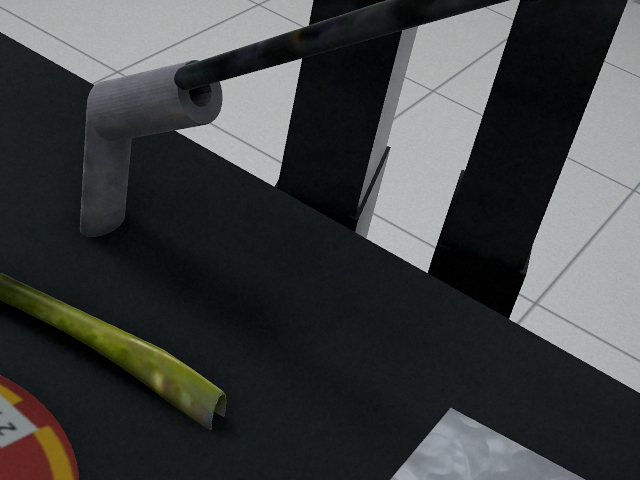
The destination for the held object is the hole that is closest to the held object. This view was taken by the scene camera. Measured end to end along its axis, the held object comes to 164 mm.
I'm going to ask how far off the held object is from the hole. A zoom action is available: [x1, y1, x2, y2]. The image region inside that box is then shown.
[130, 0, 280, 150]
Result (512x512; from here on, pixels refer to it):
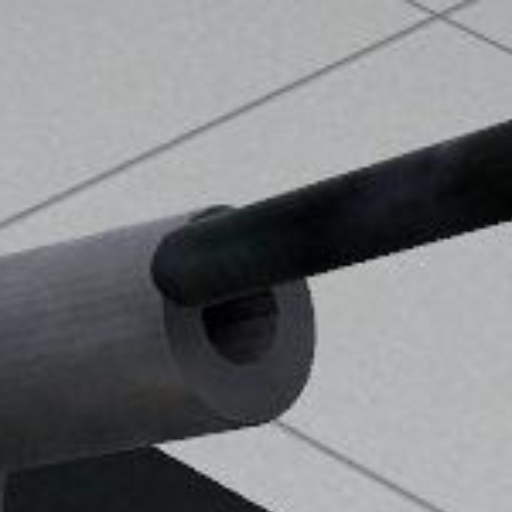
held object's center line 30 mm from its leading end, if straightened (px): [461, 208]
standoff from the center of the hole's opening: 1.9 mm
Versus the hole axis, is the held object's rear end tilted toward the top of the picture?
yes
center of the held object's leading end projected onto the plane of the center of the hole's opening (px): [161, 274]
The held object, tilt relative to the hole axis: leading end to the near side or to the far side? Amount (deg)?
far side, 6.3°
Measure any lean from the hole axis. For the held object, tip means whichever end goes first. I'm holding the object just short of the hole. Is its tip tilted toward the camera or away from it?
Away from the camera.
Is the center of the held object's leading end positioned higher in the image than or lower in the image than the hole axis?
higher
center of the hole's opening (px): [240, 315]
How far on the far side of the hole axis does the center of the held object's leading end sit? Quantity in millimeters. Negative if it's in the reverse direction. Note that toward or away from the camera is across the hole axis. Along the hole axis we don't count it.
-8.0
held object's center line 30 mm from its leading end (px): [427, 196]
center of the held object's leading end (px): [178, 271]
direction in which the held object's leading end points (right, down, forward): [-0.71, 0.08, 0.70]
